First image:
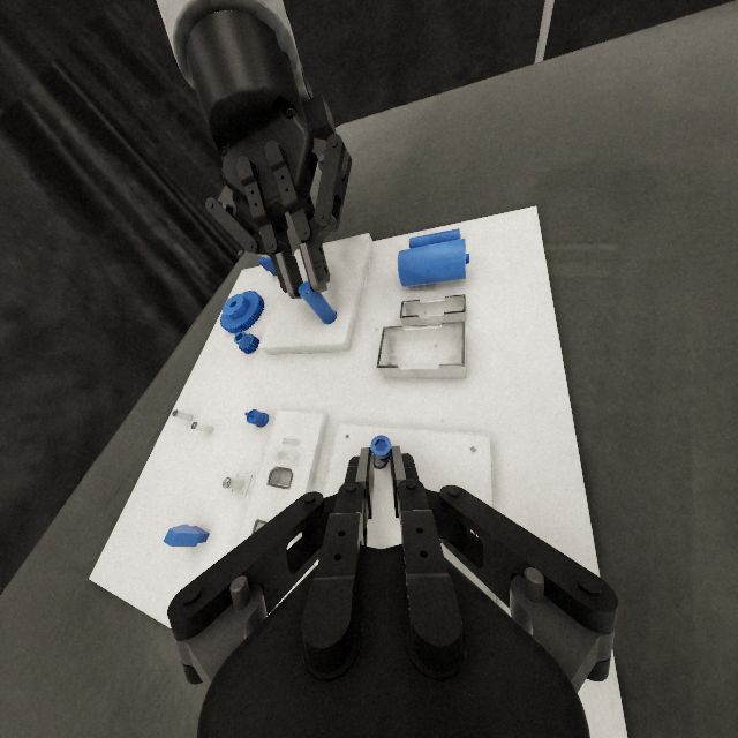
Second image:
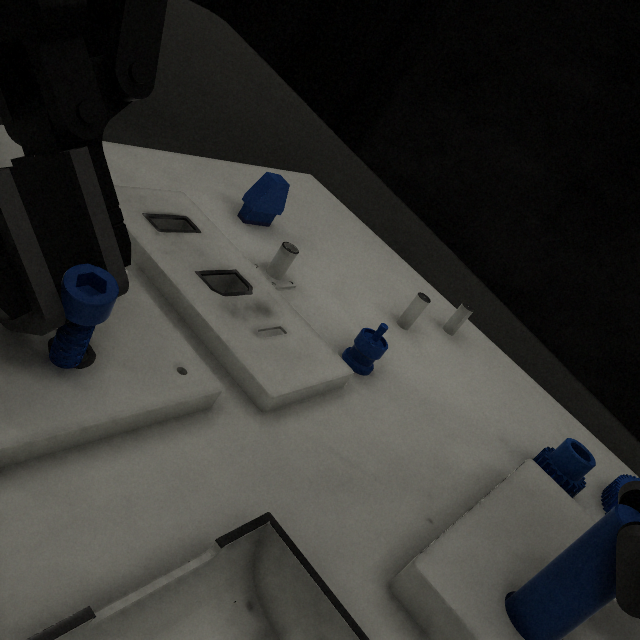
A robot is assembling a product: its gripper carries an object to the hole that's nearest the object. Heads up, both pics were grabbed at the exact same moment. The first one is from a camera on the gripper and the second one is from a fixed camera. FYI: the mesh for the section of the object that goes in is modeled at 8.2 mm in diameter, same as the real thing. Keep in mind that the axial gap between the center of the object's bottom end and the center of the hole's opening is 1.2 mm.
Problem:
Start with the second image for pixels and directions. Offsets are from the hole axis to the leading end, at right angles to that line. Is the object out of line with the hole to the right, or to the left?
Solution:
left
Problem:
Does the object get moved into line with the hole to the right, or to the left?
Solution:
right
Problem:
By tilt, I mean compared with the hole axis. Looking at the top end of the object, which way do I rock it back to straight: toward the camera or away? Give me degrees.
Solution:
Away from the camera, 12°
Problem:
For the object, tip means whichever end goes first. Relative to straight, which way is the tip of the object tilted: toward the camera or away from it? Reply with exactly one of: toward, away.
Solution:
away
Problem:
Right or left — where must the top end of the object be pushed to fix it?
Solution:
It must be pushed to the right.
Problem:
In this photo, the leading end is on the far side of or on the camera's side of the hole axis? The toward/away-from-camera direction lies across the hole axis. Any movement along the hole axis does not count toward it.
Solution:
Camera's side
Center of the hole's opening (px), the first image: [379, 459]
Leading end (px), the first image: [384, 456]
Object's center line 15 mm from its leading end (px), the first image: [382, 450]
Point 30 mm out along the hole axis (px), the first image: [364, 452]
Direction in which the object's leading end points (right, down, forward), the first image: [0.15, 0.53, 0.83]
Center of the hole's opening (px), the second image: [72, 351]
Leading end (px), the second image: [65, 356]
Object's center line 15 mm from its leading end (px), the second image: [79, 320]
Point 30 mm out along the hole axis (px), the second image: [114, 263]
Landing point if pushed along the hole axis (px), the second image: [64, 359]
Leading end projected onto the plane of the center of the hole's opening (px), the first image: [385, 456]
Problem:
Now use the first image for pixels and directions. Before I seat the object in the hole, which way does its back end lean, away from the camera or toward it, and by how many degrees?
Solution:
Toward the camera, by 8 degrees.
